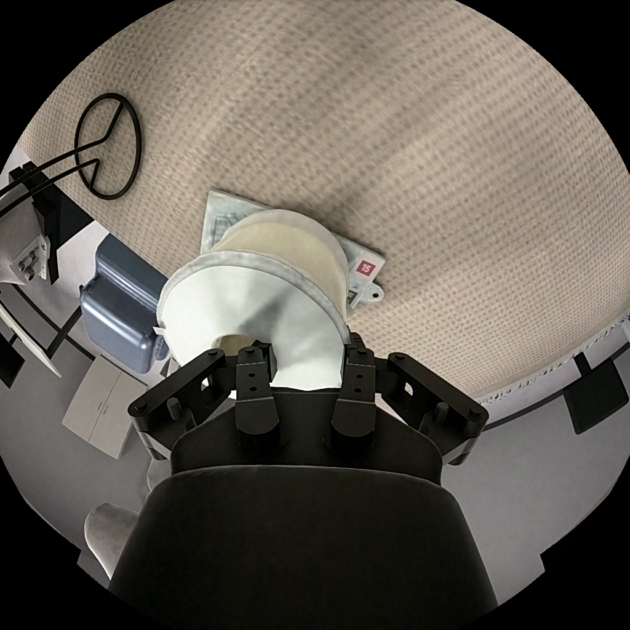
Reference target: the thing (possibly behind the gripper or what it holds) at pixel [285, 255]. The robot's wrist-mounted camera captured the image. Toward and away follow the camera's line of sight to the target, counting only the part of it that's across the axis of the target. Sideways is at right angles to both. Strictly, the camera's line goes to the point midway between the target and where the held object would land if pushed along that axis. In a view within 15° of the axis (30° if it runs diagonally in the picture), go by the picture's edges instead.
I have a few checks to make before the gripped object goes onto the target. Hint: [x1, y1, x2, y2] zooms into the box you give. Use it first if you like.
[140, 150, 460, 470]
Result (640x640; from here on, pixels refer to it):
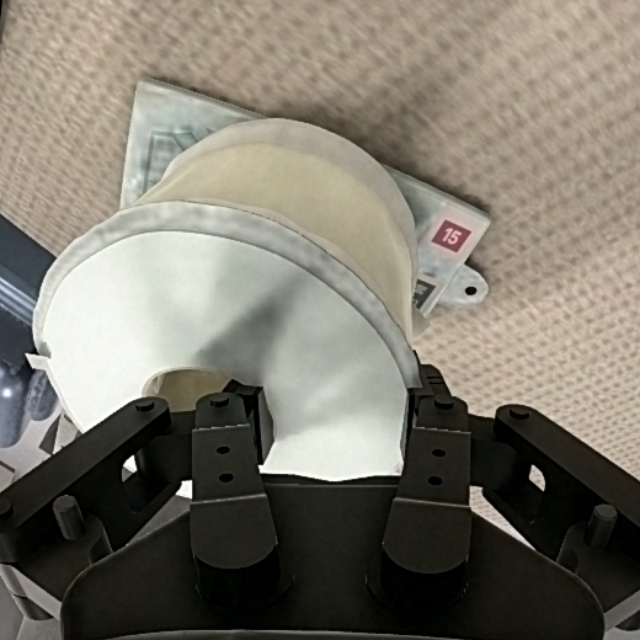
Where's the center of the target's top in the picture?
(290, 211)
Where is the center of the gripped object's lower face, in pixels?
(270, 254)
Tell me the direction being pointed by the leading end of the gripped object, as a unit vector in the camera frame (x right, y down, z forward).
[0.11, -0.61, 0.79]
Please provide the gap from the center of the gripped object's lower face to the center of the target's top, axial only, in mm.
16 mm
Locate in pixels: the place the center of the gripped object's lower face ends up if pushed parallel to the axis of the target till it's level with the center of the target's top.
(279, 235)
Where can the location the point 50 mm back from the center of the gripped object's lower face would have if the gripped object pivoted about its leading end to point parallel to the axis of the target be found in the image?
(240, 330)
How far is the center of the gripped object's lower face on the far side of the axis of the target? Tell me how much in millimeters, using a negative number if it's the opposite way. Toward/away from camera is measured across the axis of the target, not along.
16
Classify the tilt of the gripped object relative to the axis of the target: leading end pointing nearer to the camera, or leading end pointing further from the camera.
Further
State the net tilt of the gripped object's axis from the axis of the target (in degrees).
7°
